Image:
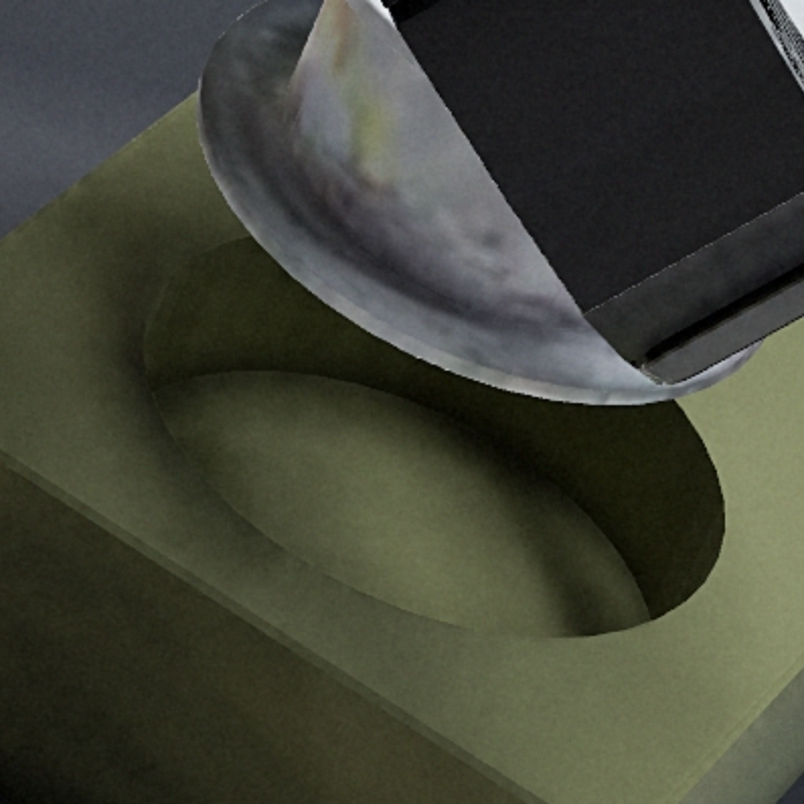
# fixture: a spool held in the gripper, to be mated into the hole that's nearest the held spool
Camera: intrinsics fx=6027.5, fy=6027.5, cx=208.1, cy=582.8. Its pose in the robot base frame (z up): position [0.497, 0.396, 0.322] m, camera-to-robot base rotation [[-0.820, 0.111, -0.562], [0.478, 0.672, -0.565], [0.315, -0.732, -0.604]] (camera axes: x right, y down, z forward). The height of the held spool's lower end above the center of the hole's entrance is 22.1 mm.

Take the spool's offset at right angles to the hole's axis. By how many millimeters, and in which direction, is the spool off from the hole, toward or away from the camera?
4.9 mm away from the camera
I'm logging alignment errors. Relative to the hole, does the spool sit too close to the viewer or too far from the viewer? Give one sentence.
It sits too far from the viewer.
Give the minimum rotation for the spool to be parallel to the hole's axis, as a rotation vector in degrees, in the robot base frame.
[3, -1, 0]
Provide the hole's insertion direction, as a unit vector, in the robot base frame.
[0.00, 0.00, -1.00]
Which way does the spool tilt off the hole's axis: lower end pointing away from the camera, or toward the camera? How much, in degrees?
3° away
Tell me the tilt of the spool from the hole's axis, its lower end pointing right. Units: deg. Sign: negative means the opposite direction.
-1
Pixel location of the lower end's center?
[485, 201]
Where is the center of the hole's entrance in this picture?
[436, 427]
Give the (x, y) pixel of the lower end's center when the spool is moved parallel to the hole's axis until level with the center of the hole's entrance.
[405, 380]
